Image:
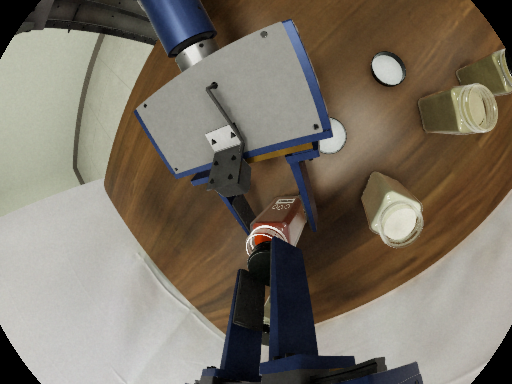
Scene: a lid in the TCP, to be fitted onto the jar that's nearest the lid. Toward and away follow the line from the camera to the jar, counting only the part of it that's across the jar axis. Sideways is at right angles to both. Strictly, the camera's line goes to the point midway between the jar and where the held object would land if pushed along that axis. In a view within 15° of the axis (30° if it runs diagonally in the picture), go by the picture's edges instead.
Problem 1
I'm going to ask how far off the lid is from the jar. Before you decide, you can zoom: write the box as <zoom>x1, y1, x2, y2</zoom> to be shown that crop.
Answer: <zoom>220, 180, 340, 300</zoom>
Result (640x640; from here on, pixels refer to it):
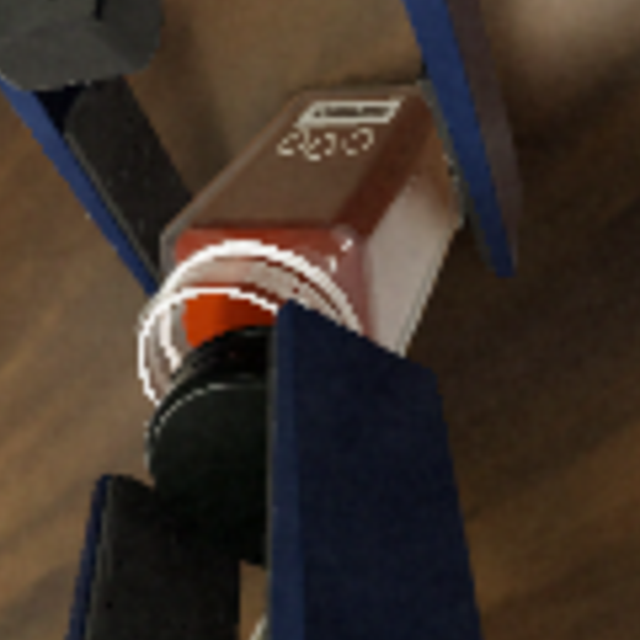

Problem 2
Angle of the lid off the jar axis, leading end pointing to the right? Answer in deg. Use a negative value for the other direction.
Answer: -3

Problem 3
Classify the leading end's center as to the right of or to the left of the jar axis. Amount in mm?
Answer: 12.7 mm right

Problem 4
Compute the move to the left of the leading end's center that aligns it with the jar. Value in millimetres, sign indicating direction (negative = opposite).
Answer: 12.7

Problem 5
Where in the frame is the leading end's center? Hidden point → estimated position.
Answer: [290, 432]

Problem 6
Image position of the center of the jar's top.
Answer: [232, 377]

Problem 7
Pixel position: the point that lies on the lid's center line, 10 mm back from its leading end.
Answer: [271, 471]

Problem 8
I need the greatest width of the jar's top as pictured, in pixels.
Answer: 214

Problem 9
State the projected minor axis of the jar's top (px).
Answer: 164

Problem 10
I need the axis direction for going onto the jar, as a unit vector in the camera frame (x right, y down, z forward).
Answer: [0.39, -0.28, 0.88]

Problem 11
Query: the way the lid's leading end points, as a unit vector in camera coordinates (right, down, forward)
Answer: [0.35, -0.31, 0.88]

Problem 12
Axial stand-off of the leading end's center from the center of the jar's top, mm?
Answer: 8.0 mm

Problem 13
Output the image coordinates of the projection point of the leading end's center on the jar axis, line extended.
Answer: [214, 403]

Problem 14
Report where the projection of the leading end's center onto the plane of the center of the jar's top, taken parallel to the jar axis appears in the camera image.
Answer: [305, 404]
